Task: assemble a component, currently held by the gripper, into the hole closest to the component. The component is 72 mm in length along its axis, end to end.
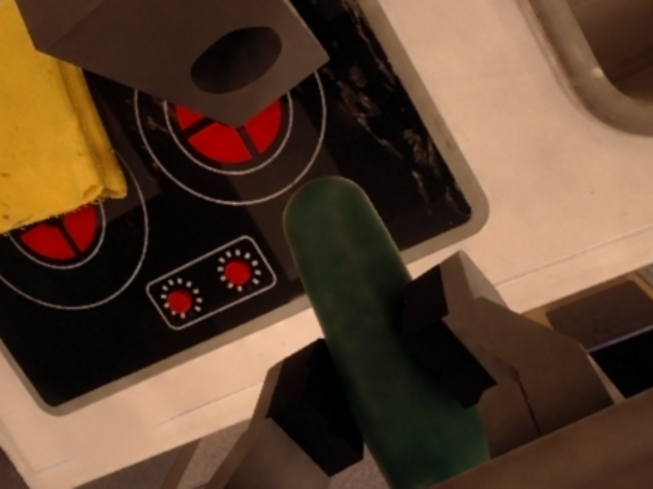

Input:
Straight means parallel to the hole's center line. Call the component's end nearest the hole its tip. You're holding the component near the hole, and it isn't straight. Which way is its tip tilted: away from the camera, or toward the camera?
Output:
away

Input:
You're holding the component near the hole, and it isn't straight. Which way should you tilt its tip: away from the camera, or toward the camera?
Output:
toward

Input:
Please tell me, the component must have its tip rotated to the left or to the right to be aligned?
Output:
To the left.

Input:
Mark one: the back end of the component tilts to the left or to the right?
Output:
left

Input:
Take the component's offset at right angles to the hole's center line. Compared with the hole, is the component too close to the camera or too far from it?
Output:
Too far
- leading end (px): [312, 184]
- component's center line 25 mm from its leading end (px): [352, 271]
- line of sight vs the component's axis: 64°
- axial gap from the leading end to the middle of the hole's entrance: 34.8 mm
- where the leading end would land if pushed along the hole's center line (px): [252, 86]
